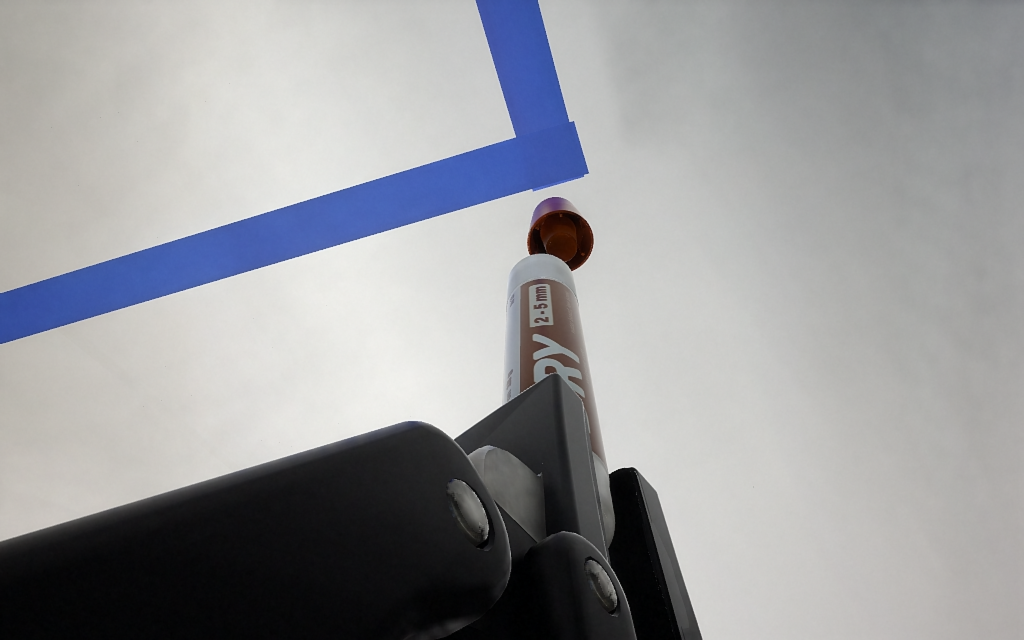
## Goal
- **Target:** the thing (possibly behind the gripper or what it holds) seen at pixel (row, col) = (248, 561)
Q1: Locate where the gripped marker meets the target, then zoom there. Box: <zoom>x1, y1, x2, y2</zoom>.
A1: <zoom>480, 200, 640, 360</zoom>
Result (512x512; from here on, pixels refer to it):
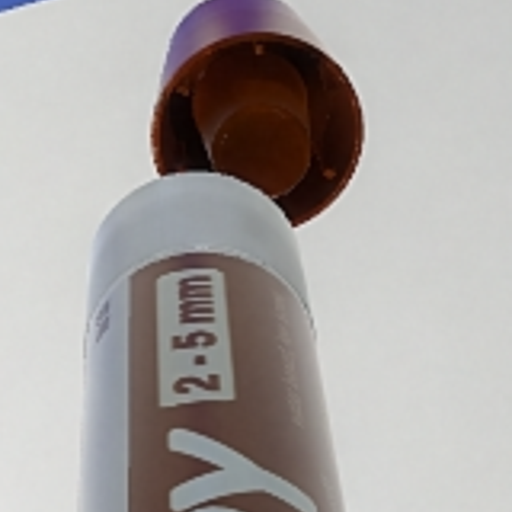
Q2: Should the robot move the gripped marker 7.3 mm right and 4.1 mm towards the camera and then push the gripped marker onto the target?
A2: Yes. It's already straight, so go ahead.
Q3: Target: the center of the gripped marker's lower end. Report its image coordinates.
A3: (194, 270)
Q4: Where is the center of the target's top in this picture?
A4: (261, 155)
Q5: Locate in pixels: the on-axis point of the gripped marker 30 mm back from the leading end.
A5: (205, 436)
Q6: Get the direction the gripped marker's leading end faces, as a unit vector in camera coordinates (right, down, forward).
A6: [0.01, -0.44, 0.90]
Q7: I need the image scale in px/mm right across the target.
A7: 11.5
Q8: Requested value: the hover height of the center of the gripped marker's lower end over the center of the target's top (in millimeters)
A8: 13.2 mm
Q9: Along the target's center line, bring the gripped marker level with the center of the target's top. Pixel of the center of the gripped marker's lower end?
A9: (187, 214)
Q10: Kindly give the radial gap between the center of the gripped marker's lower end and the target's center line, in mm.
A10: 8.4 mm
